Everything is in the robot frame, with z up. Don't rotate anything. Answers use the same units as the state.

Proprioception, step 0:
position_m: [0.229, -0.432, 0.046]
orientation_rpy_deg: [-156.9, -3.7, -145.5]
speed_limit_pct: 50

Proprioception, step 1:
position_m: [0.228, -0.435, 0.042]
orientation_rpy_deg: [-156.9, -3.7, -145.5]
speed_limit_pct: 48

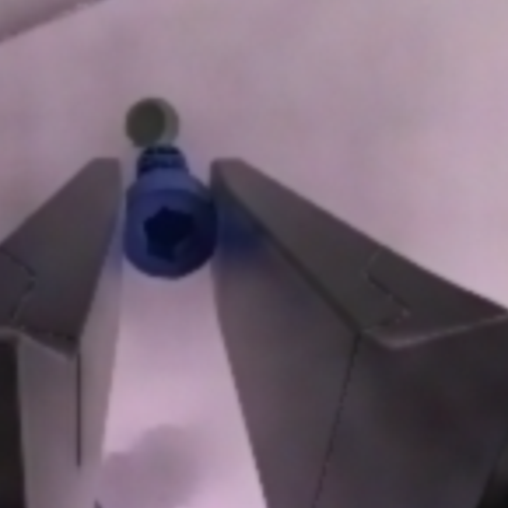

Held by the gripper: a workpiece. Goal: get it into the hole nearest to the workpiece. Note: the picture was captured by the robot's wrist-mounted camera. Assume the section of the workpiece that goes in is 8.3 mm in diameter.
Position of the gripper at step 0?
[0.229, -0.432, 0.046]
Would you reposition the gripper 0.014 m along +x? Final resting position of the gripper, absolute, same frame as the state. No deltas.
[0.242, -0.435, 0.042]
